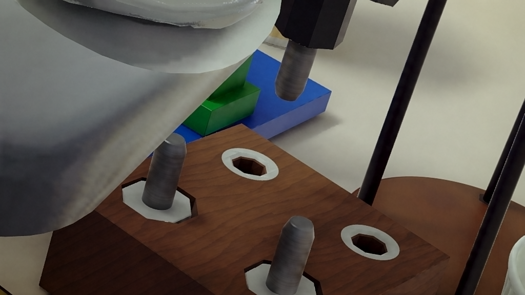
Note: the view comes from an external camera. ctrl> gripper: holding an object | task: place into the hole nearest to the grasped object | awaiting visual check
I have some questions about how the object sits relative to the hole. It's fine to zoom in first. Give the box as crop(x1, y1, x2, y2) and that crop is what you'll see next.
crop(130, 0, 410, 280)
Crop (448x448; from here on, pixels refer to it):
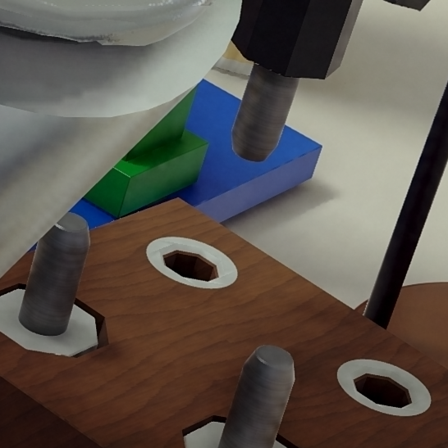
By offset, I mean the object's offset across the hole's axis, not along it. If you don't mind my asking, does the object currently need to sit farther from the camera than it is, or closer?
farther
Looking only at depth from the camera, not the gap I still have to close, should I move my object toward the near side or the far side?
Toward the far side.
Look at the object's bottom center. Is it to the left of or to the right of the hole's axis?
right
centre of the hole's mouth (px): (192, 262)
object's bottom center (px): (249, 153)
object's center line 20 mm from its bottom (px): (277, 69)
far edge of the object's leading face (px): (251, 145)
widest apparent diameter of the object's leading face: 40 px
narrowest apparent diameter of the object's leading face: 17 px
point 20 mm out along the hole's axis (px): (217, 182)
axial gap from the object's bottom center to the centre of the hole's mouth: 30.2 mm
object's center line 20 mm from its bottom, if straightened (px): (276, 69)
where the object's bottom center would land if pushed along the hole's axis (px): (209, 276)
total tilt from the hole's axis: 1 degree
